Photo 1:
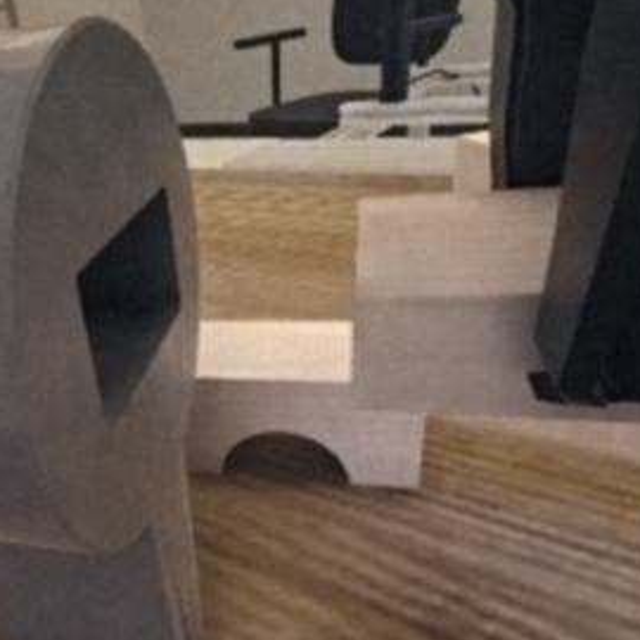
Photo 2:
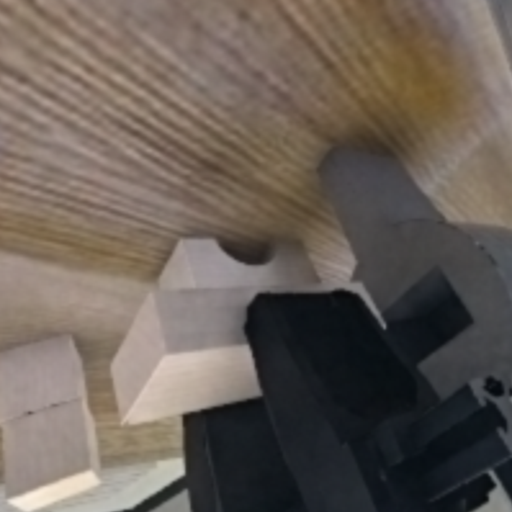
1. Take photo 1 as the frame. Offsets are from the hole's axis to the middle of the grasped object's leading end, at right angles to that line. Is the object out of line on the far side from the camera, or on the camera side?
On the far side from the camera, 5.0 mm.
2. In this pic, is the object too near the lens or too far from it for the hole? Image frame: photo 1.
Too far
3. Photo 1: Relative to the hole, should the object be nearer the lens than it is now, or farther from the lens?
Nearer
